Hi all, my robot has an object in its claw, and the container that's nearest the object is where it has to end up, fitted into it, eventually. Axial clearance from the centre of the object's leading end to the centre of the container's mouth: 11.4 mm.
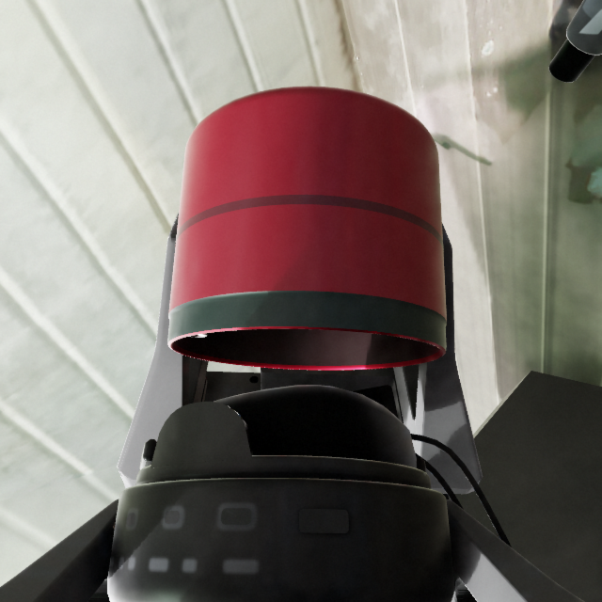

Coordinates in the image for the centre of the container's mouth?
[306, 353]
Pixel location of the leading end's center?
[302, 401]
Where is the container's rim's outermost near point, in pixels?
[307, 328]
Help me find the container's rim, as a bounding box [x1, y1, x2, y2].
[173, 328, 440, 369]
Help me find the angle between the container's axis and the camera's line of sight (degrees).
82°
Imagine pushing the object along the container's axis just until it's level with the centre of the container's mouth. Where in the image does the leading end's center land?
[304, 353]
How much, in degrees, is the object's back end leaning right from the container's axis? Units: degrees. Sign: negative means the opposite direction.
1
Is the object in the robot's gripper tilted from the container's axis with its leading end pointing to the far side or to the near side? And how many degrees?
Far side, 13°
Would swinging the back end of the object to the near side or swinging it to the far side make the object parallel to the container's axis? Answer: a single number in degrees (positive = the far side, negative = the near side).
13
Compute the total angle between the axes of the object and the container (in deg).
13°
